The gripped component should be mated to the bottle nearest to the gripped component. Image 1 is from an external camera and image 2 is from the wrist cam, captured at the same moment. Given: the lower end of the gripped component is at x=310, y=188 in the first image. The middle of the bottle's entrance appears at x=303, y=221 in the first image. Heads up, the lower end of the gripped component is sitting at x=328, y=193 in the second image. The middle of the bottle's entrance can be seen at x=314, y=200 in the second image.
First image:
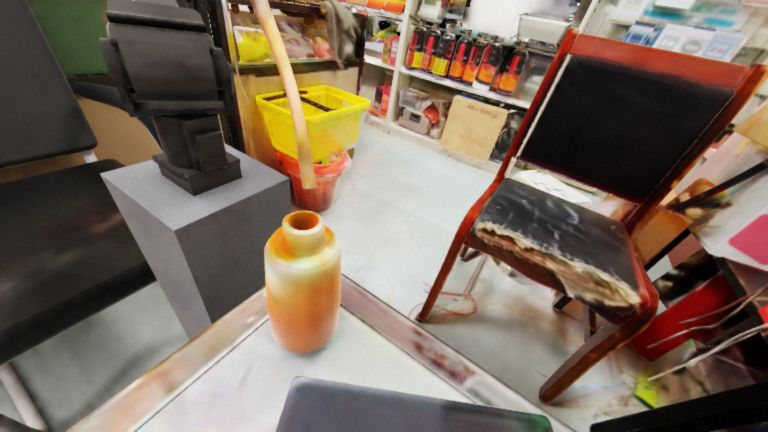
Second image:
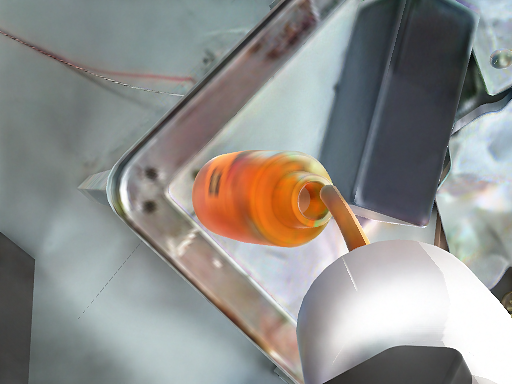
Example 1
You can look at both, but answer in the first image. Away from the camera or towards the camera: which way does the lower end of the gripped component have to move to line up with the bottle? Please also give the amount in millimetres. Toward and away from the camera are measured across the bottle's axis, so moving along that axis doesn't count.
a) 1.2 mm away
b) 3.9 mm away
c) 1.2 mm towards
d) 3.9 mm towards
d
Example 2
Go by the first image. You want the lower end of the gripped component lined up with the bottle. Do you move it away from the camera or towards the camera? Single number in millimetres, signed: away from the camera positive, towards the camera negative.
-3.9
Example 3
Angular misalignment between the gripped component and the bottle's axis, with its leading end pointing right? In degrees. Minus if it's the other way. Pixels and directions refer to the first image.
+14
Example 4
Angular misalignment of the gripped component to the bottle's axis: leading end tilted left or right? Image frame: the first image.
Right
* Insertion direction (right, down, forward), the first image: [-0.16, 0.78, 0.61]
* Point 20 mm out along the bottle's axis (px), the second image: x=342, y=202
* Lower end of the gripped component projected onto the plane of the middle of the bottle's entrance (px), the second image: x=305, y=192
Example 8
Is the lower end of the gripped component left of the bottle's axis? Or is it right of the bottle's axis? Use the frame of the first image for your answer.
Right
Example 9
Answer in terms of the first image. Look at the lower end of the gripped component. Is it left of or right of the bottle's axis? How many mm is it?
Right, 3.5 mm
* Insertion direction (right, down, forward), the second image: [-0.38, -0.02, 0.92]
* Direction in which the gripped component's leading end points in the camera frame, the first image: [0.17, 0.93, 0.34]
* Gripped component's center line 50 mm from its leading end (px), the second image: x=356, y=244
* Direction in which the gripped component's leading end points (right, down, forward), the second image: [-0.01, -0.27, 0.96]
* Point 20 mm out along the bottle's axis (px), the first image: x=302, y=188
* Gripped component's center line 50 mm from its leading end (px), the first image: x=280, y=78
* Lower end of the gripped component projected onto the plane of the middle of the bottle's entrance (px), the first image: x=310, y=216
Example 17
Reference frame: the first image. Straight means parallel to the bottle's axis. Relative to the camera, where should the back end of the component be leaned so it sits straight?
Toward the camera
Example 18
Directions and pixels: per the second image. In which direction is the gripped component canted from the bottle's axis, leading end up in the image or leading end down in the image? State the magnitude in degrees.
Up, 16 deg
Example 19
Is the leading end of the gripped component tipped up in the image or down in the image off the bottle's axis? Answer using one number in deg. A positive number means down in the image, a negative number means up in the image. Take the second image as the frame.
-16
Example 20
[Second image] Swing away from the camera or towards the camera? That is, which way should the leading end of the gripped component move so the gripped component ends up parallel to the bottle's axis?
Towards
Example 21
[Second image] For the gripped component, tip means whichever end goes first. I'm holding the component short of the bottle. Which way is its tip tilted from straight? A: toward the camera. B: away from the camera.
B
